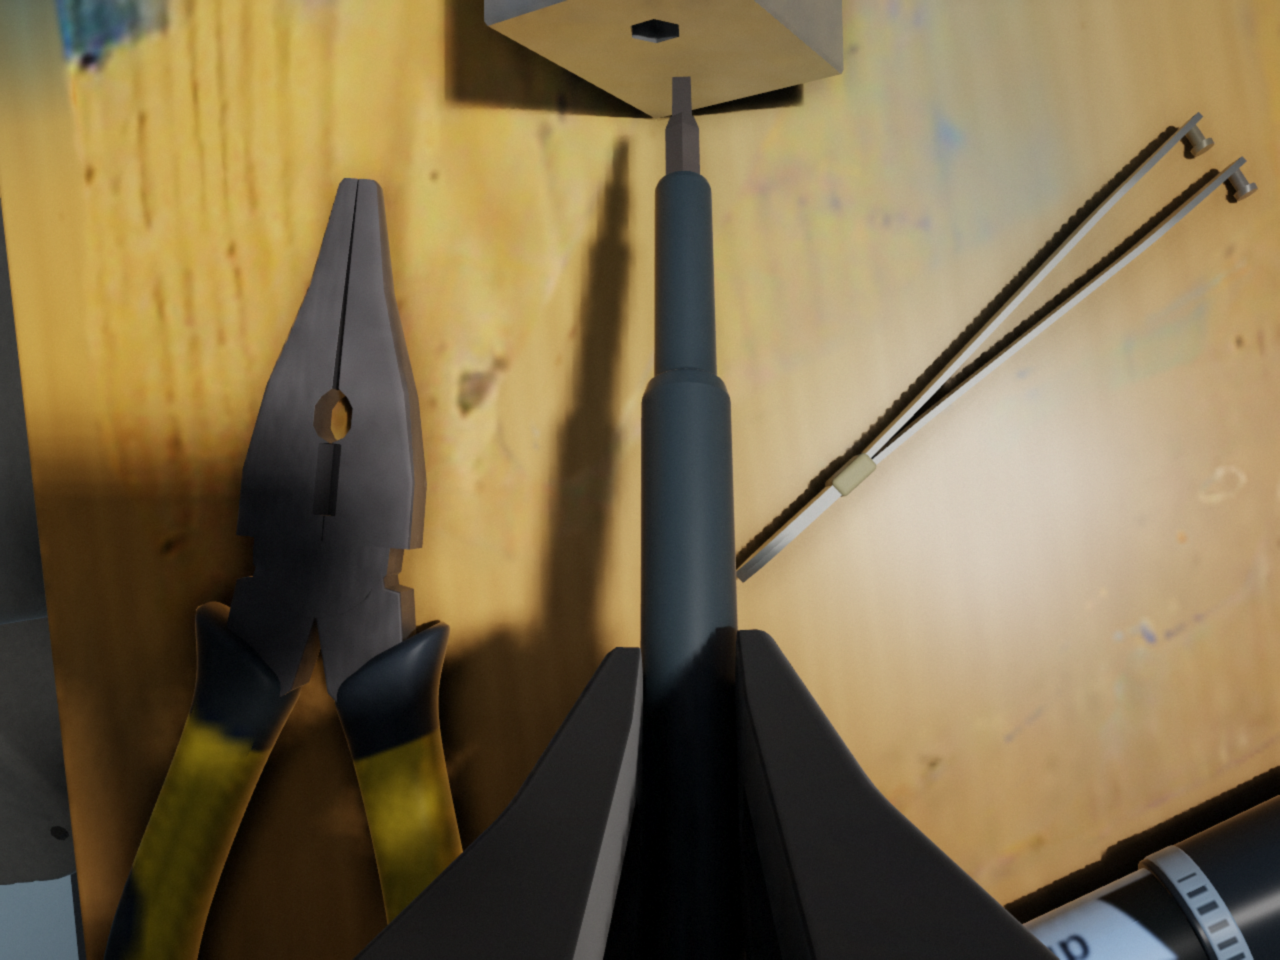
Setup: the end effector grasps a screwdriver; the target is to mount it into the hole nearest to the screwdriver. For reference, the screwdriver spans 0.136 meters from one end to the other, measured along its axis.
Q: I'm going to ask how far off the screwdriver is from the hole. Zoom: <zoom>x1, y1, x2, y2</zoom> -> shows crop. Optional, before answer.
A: <zoom>550, 0, 900, 350</zoom>
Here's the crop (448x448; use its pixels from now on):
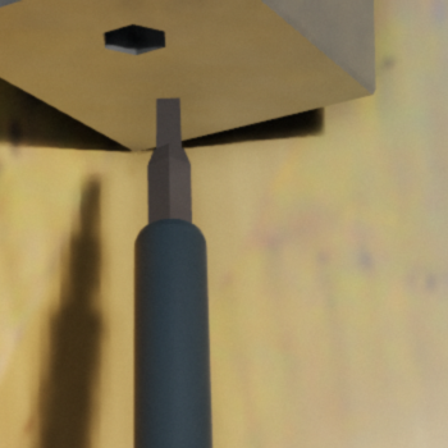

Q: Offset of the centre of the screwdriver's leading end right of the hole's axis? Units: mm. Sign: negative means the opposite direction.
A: 3

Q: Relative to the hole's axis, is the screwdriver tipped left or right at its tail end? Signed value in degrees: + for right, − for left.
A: 0

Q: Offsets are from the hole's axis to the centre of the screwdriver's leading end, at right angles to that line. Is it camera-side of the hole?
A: No.

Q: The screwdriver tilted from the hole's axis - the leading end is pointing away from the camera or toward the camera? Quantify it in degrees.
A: away, 21°

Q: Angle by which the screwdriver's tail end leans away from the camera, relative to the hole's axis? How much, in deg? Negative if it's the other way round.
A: -21
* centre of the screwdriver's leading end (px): (168, 99)
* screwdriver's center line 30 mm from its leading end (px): (171, 346)
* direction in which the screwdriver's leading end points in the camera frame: [0.00, -0.92, 0.38]
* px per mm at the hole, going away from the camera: 4.2
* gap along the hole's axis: 5 mm
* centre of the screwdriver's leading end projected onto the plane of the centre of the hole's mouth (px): (167, 50)
